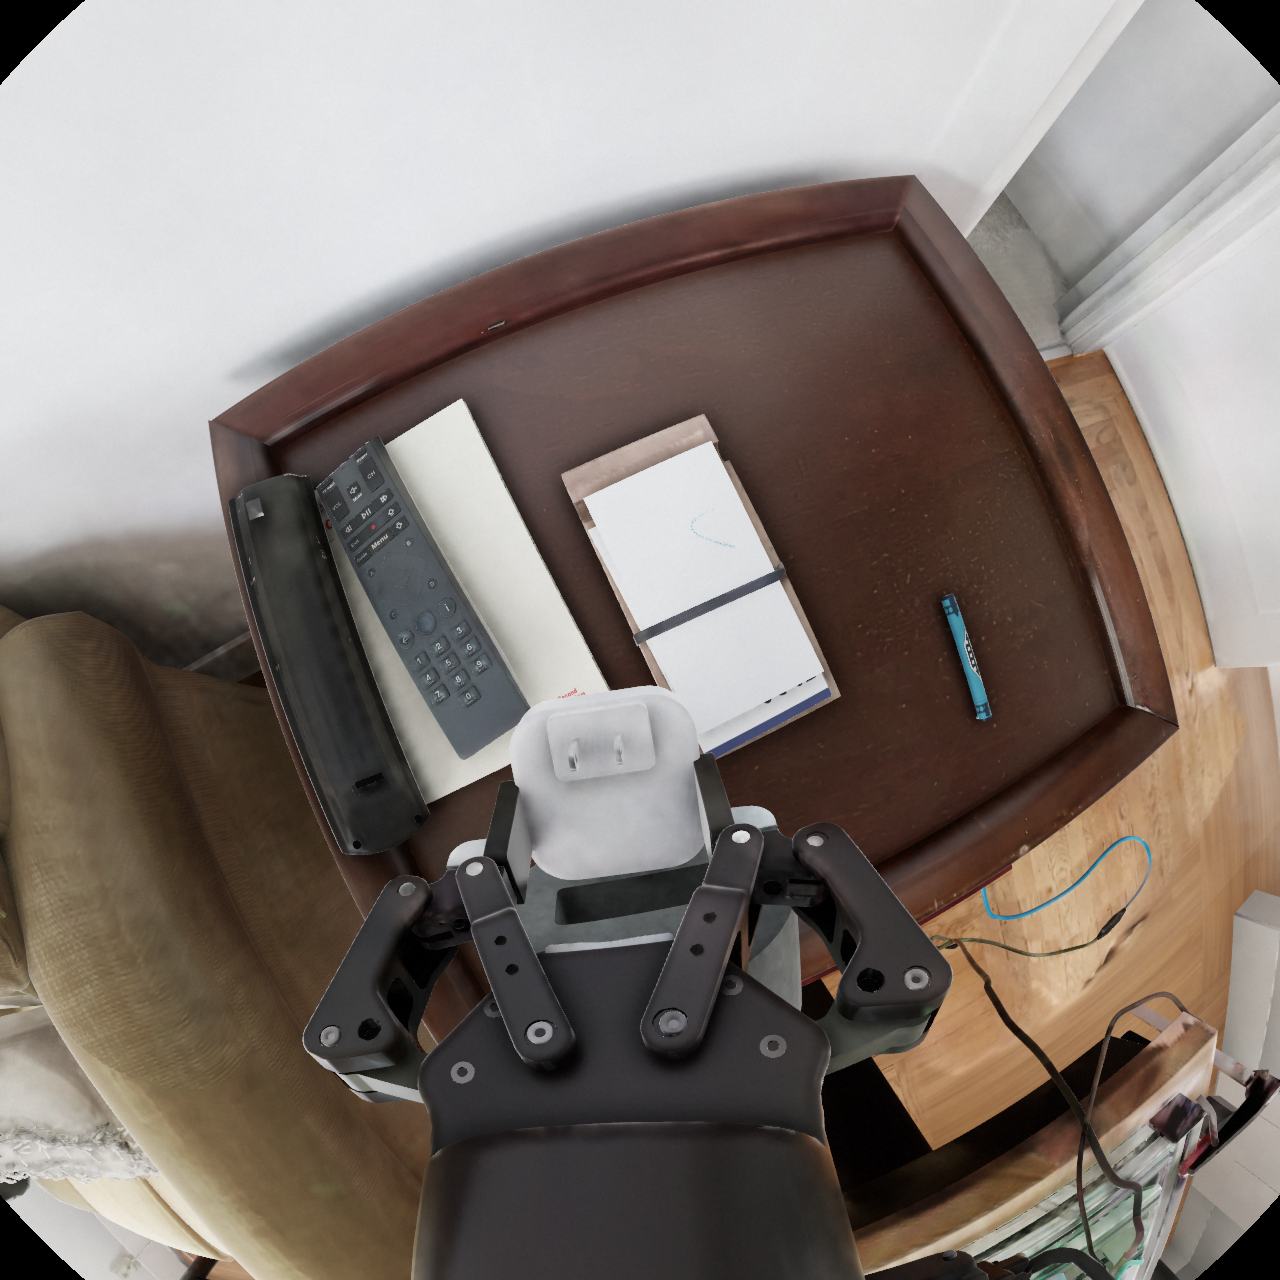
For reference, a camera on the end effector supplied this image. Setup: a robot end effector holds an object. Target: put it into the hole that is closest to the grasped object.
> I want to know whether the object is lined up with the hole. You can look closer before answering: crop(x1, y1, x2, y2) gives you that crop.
crop(500, 690, 840, 1030)
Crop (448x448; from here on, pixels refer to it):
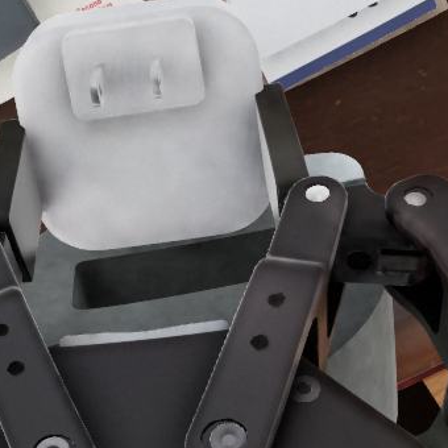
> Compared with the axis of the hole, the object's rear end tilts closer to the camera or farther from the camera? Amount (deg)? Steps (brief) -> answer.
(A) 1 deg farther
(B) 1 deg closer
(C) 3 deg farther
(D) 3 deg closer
If it were straight, the object would be seen about 58° from end-on
It's seen about 61° from end-on
Its rear end leans 61 - 58 = 3° farther from the camera, so its leading end points closer to the camera
Final answer: C
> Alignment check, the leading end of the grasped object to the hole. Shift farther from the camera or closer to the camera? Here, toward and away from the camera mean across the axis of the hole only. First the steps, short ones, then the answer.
Leading end at (162, 226), hole at (186, 268)
Gap along the axis ≈ 13.0 mm
Pushed straight in, it lands at (171, 265)
Its miss has a component of 6.3 px farther from the camera
Scale that way ≈ 2.07 px/mm
Offset = 6.3 / 2.07 = 3.0 mm
Final answer: closer
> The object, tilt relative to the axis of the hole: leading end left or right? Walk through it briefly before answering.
Leading end at (162, 226)
50 mm back along its center line: (131, 48)
If it were straight, that would be at (123, 52)
The difference has a component of 8.8 px right
At about 4.13 px/mm, that's 8.8 / 4.13 = 2.1 mm
Its rear end leans asin(2.1 / 50) = 2° that way, so its leading end points left
Final answer: left
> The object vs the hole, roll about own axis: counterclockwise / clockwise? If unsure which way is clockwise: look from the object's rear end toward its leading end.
clockwise
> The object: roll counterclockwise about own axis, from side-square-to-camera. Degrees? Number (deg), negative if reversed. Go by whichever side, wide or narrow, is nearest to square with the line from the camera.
-5
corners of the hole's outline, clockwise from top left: (76, 262), (292, 223), (309, 270), (70, 311)
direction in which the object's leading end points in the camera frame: [0.14, 0.98, 0.13]
